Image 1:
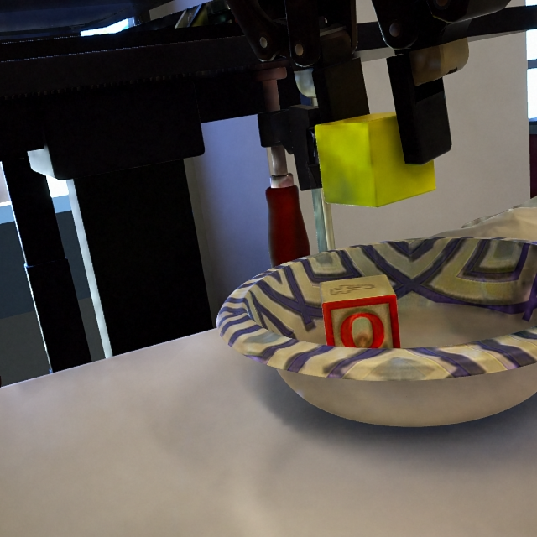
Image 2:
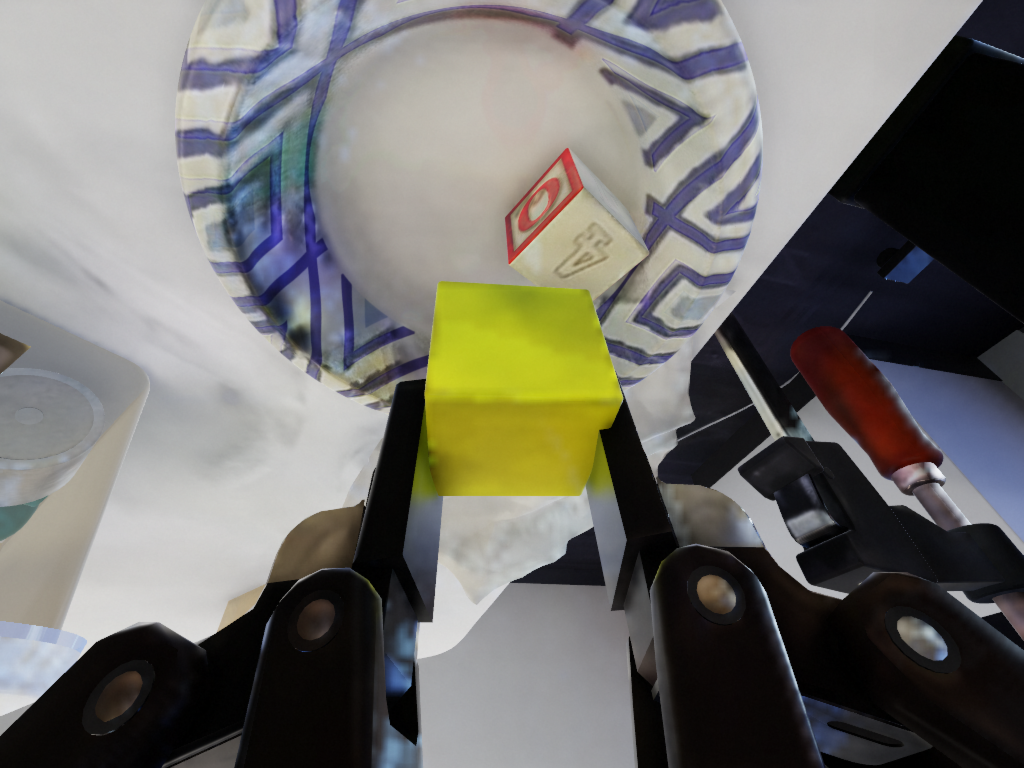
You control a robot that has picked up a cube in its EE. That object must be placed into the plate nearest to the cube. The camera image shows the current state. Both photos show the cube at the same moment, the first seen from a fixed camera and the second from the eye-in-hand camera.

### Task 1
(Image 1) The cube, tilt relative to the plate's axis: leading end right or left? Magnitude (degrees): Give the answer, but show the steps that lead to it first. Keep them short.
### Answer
Leading end at (379, 196)
20 mm back along its center line: (373, 143)
If it were straight, that would be at (374, 143)
The difference has a component of 1.1 px left
At about 2.78 px/mm, that's 1.1 / 2.78 = 0.4 mm
Its back end leans asin(0.4 / 20) = 1° that way, so its leading end points right
Answer: right, 1°
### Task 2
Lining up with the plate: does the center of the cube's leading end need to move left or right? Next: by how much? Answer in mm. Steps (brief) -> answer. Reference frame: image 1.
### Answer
Leading end at (379, 196), plate at (409, 285)
Gap along the axis ≈ 36.0 mm
Pushed straight in, it lands at (387, 288)
Its miss has a component of 21.9 px left
Scale that way ≈ 2.62 px/mm
Offset = 21.9 / 2.62 = 8.4 mm
Answer: right, 8.4 mm
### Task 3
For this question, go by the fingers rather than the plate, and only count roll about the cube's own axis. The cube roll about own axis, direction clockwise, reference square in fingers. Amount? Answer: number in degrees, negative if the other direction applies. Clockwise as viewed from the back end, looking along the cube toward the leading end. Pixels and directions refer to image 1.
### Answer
8
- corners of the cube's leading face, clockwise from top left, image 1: (323, 203), (381, 187), (437, 190), (377, 208)
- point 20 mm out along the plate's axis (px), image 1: (405, 235)
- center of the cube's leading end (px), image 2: (508, 341)
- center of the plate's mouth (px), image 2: (484, 275)
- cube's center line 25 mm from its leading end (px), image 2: (515, 433)
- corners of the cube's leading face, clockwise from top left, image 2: (437, 278), (590, 287), (561, 389), (440, 386)
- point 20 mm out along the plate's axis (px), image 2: (484, 319)
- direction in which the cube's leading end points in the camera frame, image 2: [-0.06, -0.72, 0.69]
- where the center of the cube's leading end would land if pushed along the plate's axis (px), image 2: (502, 254)
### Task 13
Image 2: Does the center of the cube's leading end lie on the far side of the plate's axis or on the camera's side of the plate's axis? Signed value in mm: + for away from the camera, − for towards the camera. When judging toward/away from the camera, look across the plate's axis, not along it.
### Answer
-6.5
